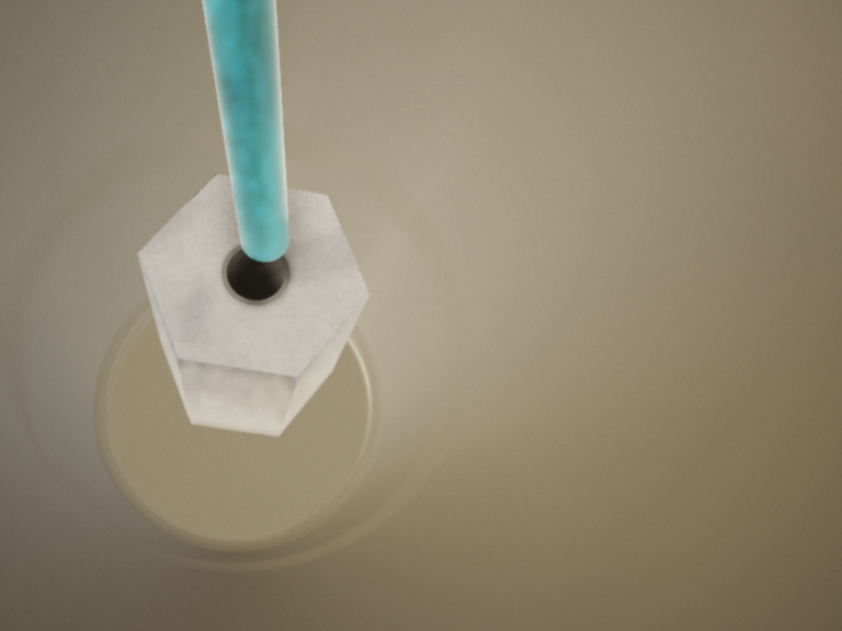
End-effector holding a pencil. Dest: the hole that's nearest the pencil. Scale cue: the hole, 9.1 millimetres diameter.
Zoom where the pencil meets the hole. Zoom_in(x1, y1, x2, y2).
zoom_in(170, 140, 360, 330)
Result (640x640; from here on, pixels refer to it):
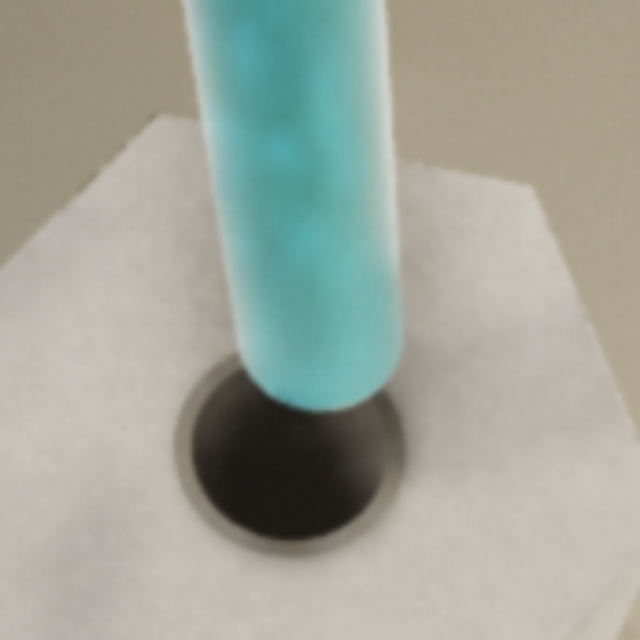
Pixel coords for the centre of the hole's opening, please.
[290, 448]
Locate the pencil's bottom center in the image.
[322, 349]
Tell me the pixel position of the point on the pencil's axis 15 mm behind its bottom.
[301, 160]
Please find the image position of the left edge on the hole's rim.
[191, 437]
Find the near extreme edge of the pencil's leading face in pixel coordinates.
[313, 420]
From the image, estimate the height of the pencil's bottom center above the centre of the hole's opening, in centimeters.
0.90
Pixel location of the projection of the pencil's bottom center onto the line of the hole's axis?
[296, 380]
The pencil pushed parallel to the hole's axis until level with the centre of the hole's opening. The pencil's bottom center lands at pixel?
[314, 419]
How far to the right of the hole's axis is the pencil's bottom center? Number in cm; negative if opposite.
0.10
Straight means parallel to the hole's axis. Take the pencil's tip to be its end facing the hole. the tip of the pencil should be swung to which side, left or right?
left
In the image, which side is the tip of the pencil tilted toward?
Right
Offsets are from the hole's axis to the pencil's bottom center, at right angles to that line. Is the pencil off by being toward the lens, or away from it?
Away from the lens, 1.6 mm.
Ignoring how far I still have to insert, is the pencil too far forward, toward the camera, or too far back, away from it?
It's too far back.
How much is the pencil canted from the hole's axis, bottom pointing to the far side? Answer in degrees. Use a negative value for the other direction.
-8
